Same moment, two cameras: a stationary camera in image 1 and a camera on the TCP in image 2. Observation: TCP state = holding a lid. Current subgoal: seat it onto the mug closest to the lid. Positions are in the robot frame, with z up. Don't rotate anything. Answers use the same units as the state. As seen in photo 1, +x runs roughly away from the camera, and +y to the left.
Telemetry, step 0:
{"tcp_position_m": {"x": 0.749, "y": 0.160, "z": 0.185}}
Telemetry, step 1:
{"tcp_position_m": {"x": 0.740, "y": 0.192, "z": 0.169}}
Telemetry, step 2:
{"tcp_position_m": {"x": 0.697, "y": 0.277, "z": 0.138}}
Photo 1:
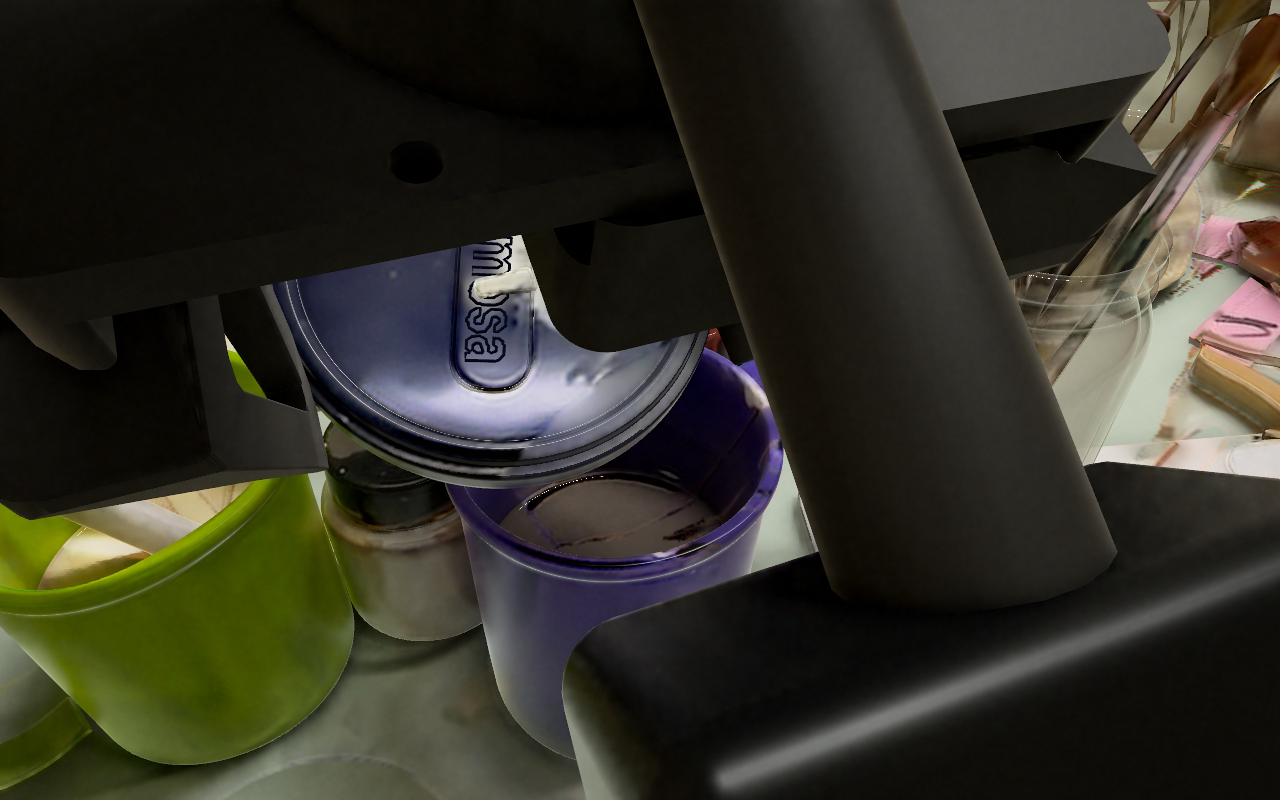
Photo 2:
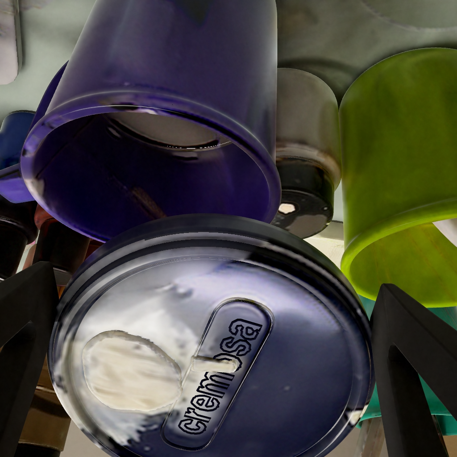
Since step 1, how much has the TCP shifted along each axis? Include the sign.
{"x": -0.043, "y": 0.085, "z": -0.031}

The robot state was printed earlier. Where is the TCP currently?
{"x": 0.697, "y": 0.277, "z": 0.138}

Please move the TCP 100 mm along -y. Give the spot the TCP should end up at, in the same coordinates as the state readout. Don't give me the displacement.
{"x": 0.697, "y": 0.177, "z": 0.138}

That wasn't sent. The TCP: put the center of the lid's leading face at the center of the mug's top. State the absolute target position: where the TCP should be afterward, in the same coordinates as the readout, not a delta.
{"x": 0.705, "y": 0.254, "z": 0.086}
